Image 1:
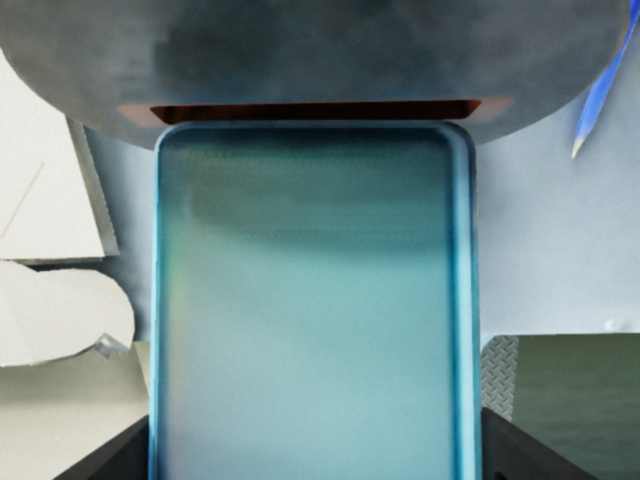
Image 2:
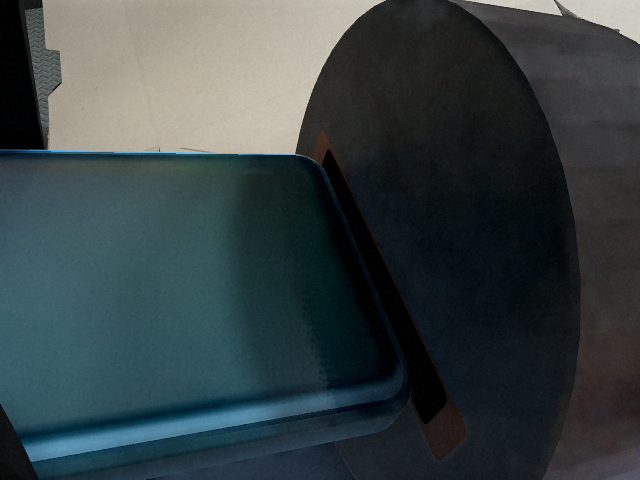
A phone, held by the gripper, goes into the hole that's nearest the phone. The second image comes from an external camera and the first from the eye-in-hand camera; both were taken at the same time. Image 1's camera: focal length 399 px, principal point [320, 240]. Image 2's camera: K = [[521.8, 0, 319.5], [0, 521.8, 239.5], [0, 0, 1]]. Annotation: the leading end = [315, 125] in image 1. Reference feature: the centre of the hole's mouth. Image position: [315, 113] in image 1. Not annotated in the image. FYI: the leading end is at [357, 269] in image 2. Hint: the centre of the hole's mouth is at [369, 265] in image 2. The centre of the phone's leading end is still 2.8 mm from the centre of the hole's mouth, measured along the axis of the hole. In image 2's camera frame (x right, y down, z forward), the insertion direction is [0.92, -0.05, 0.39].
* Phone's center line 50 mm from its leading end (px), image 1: [315, 309]
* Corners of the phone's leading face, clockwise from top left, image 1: [169, 118], [461, 117], [446, 132], [184, 132]
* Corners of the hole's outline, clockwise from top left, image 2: [328, 145], [449, 400], [424, 427], [317, 178]
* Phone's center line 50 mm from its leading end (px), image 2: [167, 283]
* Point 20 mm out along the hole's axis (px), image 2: [300, 270]
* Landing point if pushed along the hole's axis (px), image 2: [366, 269]
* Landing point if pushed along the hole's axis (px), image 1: [315, 115]

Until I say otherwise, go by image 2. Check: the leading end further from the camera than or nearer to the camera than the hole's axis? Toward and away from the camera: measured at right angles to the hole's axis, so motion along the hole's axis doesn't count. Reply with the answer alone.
Further

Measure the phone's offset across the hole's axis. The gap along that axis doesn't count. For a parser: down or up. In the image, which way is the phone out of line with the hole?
down

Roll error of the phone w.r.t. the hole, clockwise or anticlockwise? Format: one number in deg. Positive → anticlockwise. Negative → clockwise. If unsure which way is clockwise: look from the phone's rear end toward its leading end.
-0.4

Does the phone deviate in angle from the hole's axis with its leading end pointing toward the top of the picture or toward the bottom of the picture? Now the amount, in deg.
Down, 0.3 deg

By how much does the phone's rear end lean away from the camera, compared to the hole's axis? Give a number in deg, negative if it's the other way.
1.1

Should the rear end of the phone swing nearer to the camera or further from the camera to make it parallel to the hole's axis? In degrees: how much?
Nearer, 1.1 deg
